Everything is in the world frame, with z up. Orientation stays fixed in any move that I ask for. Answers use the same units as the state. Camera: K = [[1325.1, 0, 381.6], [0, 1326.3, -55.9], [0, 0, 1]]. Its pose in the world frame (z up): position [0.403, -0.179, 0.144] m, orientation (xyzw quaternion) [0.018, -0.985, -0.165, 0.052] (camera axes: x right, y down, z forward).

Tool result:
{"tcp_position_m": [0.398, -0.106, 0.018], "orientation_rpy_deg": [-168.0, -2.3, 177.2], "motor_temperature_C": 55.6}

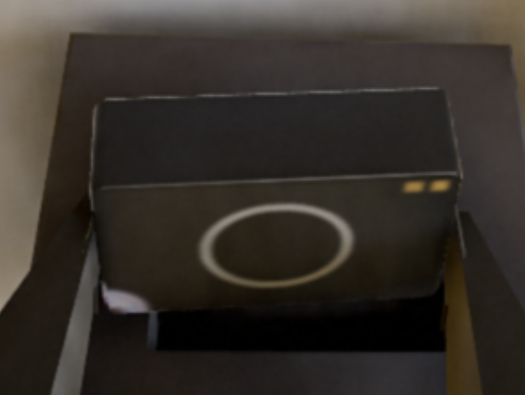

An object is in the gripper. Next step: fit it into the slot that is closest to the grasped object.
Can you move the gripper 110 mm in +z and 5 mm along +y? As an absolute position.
[0.398, -0.101, 0.128]

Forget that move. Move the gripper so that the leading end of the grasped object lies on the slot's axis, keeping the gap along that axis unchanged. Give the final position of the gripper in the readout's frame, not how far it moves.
[0.393, -0.106, 0.019]

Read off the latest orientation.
[-168.0, -2.3, 177.2]
